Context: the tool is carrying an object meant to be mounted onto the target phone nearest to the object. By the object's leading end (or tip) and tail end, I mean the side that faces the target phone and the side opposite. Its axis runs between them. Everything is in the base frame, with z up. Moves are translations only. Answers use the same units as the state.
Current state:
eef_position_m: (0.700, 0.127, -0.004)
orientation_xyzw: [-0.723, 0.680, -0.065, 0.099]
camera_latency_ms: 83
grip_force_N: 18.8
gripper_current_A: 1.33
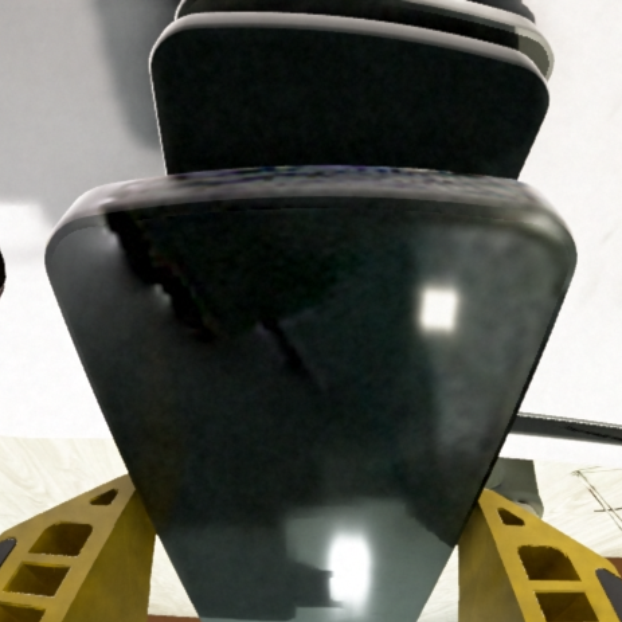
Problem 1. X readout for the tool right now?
0.700 m
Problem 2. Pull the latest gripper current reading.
1.33 A
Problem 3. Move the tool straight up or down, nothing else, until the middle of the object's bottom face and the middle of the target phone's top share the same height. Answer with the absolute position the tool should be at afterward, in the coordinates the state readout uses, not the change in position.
(0.700, 0.127, -0.051)
